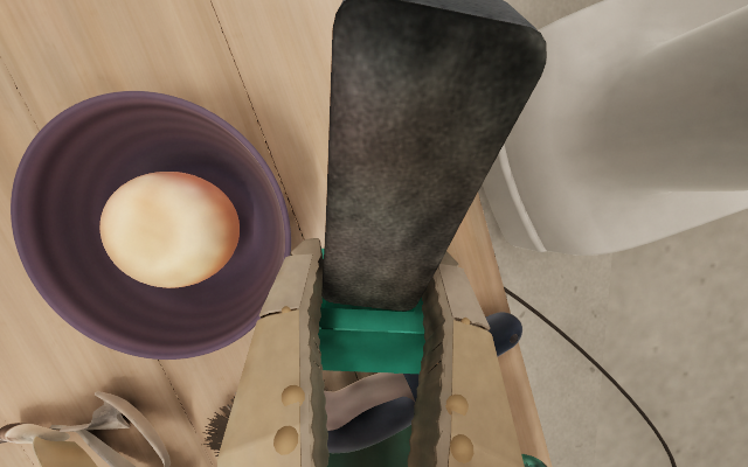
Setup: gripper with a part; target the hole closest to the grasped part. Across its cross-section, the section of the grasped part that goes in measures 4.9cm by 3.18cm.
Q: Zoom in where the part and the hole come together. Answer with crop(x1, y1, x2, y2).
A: crop(180, 0, 610, 430)
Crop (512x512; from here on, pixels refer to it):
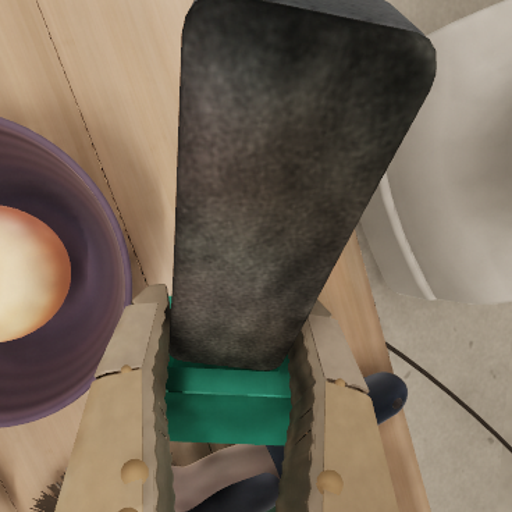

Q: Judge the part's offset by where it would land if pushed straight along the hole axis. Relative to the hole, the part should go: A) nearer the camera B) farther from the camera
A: B

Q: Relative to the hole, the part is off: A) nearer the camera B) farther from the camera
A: A

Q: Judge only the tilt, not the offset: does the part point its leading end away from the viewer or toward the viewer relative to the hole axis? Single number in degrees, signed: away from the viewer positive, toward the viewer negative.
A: +10

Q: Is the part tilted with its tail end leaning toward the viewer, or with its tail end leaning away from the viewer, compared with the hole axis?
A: Toward

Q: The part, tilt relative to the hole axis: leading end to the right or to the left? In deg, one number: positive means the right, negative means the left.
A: -5

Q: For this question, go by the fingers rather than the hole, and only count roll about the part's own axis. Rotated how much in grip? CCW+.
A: -2°

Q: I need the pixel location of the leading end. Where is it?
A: x=225, y=337

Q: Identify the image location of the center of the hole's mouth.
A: x=224, y=340

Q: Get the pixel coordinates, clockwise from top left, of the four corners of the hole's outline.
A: x=176, y=313, x=273, y=318, x=280, y=372, x=166, y=366

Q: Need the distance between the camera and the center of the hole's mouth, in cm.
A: 16.9 cm

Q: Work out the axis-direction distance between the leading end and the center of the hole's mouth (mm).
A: 4.5

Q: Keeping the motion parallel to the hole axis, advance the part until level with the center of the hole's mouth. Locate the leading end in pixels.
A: x=224, y=343

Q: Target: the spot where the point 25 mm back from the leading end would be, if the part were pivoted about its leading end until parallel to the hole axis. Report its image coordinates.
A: x=228, y=297

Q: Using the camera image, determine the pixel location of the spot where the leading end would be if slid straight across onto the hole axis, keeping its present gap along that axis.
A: x=225, y=334
